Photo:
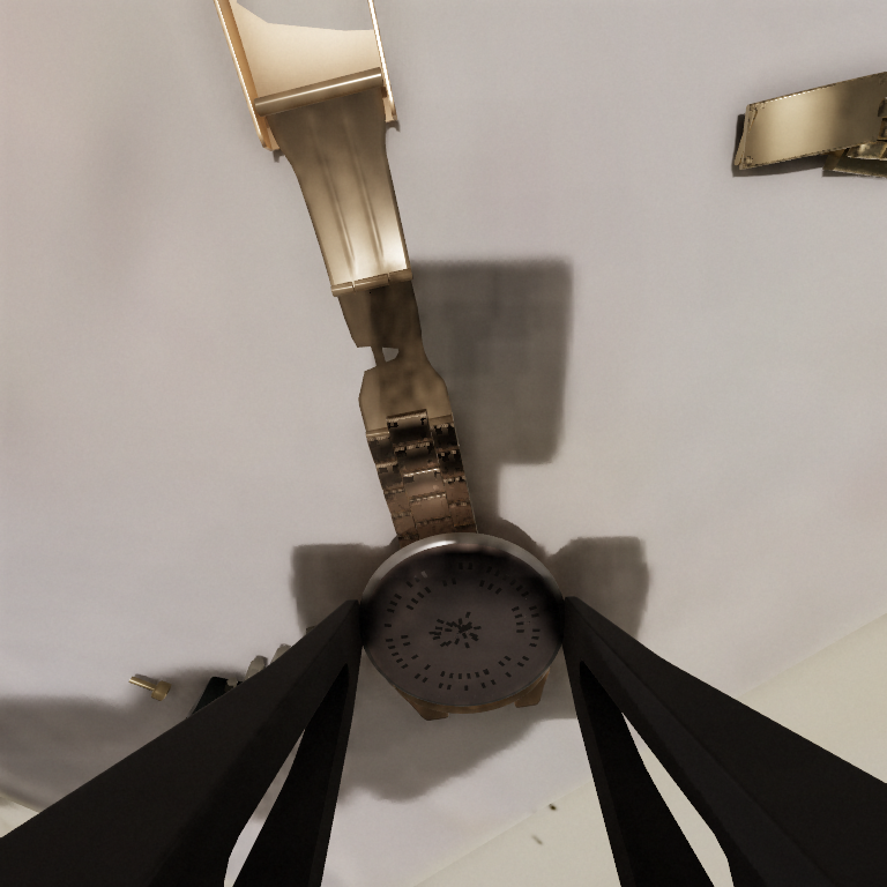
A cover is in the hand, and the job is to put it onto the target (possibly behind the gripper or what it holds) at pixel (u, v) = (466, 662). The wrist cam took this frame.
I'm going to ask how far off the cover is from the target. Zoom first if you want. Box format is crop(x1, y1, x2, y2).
crop(170, 300, 700, 830)
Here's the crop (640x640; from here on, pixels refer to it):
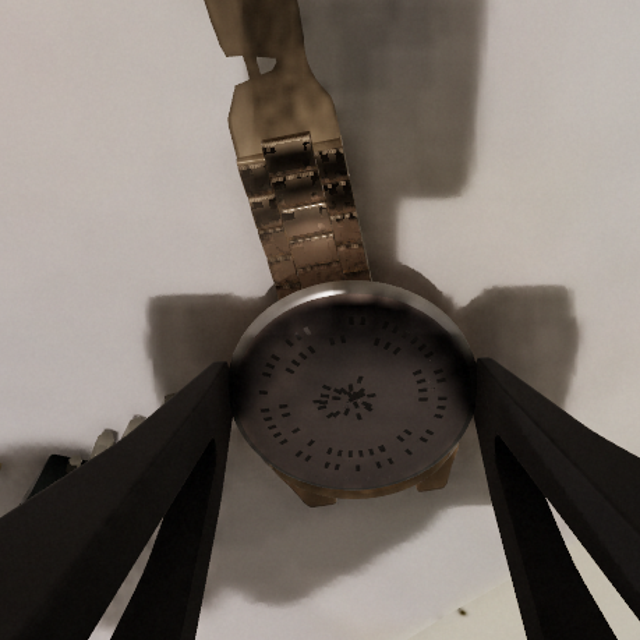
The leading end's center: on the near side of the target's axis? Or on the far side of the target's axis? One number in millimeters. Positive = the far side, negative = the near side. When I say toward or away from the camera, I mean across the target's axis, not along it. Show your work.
Leading end at (352, 389), target at (357, 437)
Gap along the axis ≈ 9.9 mm
Pushed straight on, it lands at (349, 354)
Its miss has a component of 83.0 px to the near side
Scale that way ≈ 2.96 px/mm
Offset = 83.0 / 2.96 = 28.0 mm
So: -28.0
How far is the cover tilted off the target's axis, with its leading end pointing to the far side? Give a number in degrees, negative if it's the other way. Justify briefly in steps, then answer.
If it were straight, the cover would be seen about 49° from end-on
It's seen about 41° from end-on
Its rear end leans 49 - 41 = 8° to the near side, so its leading end points to the far side
So: 8
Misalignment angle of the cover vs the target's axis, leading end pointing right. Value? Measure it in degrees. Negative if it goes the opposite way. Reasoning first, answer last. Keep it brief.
Leading end at (352, 389)
10 mm back along its center line: (354, 426)
If it were straight, that would be at (355, 431)
The difference has a component of 0.8 px left
At about 5.18 px/mm, that's 0.8 / 5.18 = 0.2 mm
Its rear end leans asin(0.2 / 10) = 1° that way, so its leading end points right
So: 1
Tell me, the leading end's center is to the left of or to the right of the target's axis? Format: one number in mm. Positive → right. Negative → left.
-0.5
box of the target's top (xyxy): [256, 363, 459, 500]
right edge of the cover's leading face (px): (477, 382)
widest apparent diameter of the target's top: 202 px
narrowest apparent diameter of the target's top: 137 px
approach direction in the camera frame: [-0.02, -0.43, 0.90]
